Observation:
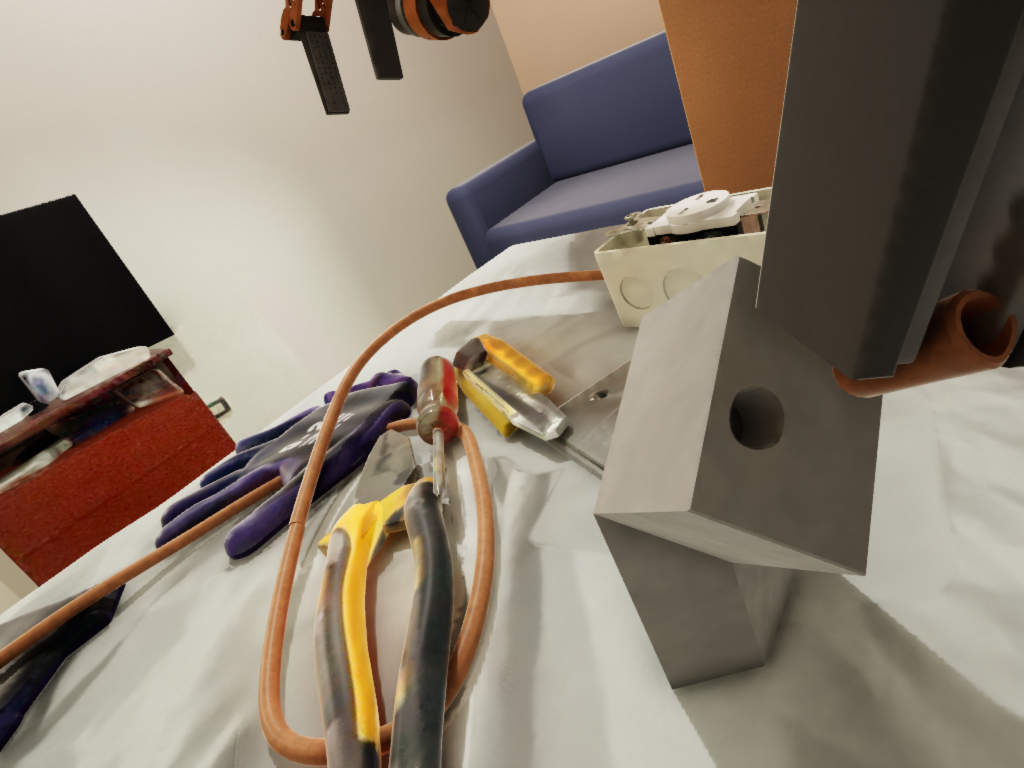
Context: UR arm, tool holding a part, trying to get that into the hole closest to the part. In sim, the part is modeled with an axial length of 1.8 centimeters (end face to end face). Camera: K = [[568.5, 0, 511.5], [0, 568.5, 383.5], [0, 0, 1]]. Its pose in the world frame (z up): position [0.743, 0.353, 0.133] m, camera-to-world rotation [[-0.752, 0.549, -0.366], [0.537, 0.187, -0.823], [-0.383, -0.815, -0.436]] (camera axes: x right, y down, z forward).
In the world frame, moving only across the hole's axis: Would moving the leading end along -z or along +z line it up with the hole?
-z

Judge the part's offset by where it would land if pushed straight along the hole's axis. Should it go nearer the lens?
No

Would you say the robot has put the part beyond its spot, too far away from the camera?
No

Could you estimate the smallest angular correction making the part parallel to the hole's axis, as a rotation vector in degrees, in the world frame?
[-3, -3, 5]

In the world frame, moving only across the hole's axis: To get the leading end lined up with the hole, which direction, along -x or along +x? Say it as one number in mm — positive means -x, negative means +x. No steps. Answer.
0.1

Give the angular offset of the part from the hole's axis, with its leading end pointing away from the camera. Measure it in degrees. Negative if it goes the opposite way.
6.9

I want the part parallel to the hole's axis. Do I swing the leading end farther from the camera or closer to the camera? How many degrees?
closer, 6.9°

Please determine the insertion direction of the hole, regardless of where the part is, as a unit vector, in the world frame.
[0.00, -0.88, -0.48]

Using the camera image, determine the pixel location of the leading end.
(855, 367)

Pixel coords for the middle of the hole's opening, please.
(756, 417)

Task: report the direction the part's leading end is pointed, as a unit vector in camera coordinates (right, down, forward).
[-0.17, 0.21, 0.96]

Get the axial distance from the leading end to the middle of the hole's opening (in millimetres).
22.0 mm

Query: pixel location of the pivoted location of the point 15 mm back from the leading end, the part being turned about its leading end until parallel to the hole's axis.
(975, 331)

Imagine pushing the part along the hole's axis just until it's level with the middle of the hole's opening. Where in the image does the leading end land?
(743, 400)
